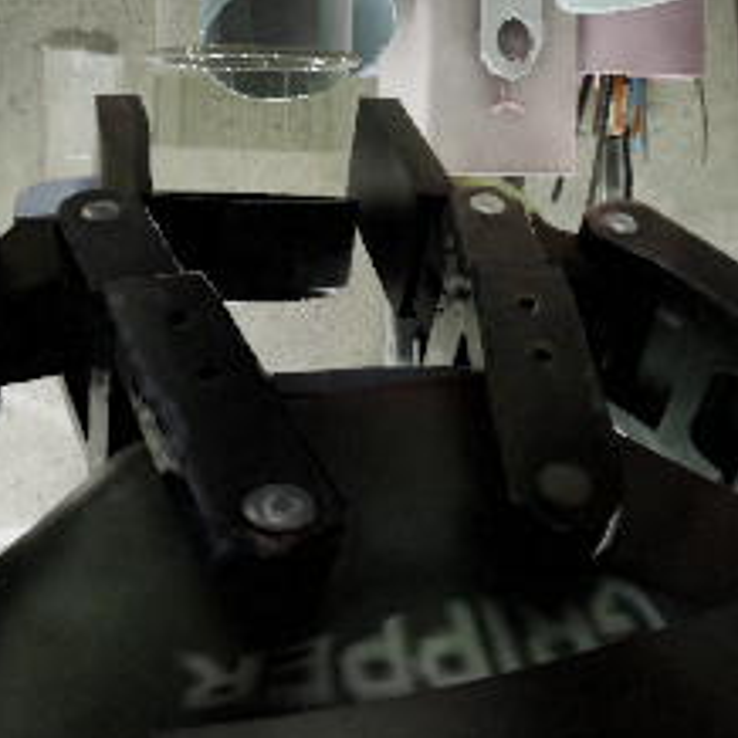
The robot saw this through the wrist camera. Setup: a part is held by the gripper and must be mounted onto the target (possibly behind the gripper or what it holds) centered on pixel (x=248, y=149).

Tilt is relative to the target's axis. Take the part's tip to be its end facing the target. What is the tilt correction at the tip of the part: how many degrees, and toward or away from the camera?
2° toward the camera

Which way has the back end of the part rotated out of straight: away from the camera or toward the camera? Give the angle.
Toward the camera, 2°
